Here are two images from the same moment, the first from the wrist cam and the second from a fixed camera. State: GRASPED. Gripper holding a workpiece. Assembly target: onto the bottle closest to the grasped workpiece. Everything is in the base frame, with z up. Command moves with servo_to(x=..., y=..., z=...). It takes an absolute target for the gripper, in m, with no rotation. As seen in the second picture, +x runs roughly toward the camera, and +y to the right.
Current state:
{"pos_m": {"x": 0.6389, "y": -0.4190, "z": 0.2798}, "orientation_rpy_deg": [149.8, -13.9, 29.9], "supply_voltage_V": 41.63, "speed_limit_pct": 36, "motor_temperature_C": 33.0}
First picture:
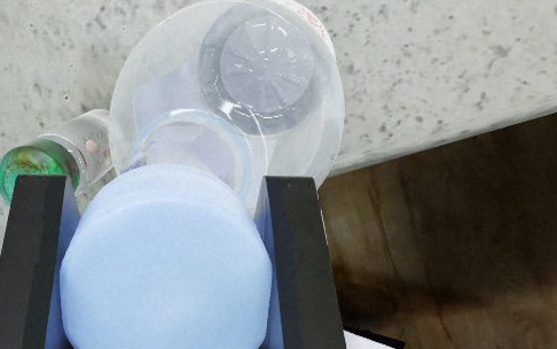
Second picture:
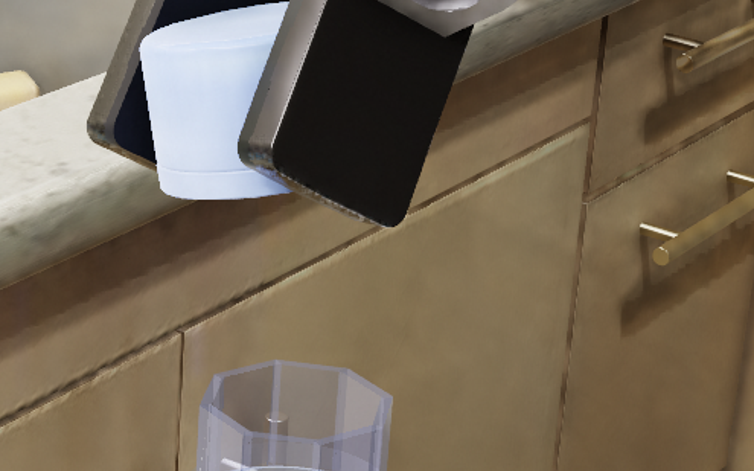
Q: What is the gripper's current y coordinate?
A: -0.4190 m
